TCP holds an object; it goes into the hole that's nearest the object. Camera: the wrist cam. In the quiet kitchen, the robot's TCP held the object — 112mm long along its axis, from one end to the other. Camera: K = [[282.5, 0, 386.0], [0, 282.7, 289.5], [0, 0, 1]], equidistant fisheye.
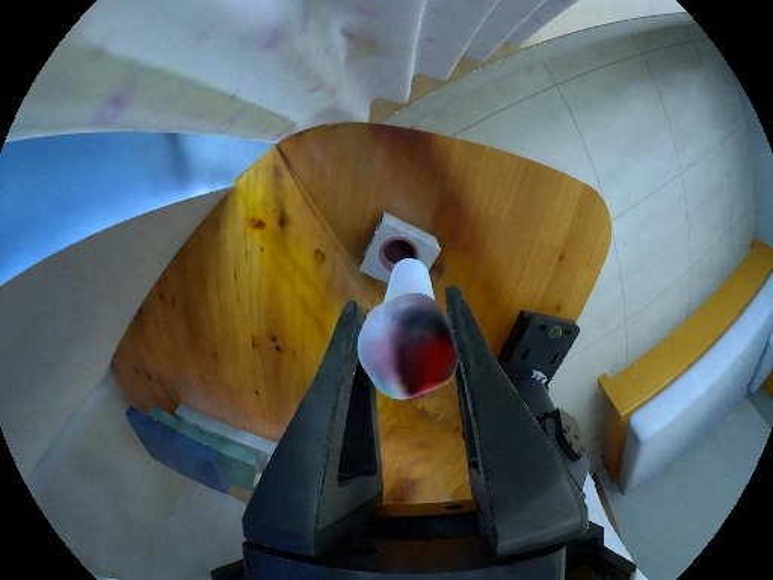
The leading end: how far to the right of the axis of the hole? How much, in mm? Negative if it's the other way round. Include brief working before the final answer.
Leading end at (410, 275), hole at (398, 255)
Gap along the axis ≈ 33.9 mm
Pushed straight in, it lands at (408, 258)
Its miss has a component of 9.5 px to the right
Scale that way ≈ 1.31 px/mm
Offset = 9.5 / 1.31 = 7.3 mm
=> 7.3
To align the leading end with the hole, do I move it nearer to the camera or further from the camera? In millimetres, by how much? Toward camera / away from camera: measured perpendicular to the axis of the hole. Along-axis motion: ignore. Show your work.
Leading end at (410, 275), hole at (398, 255)
Gap along the axis ≈ 33.9 mm
Pushed straight in, it lands at (408, 258)
Its miss has a component of 3.5 px further from the camera
Scale that way ≈ 1.23 px/mm
Offset = 3.5 / 1.23 = 2.8 mm
=> nearer, 2.8 mm
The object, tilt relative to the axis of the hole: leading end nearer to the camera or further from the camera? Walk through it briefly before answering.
Leading end at (410, 275)
50 mm back along its center line: (410, 300)
If it were straight, that would be at (414, 315)
The difference has a component of 14.8 px nearer to the camera
At about 1.76 px/mm, that's 14.8 / 1.76 = 8.4 mm
Its rear end leans asin(8.4 / 50) = 10° that way, so its leading end points further from the camera
=> further
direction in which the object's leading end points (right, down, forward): [0.08, -0.29, 0.96]
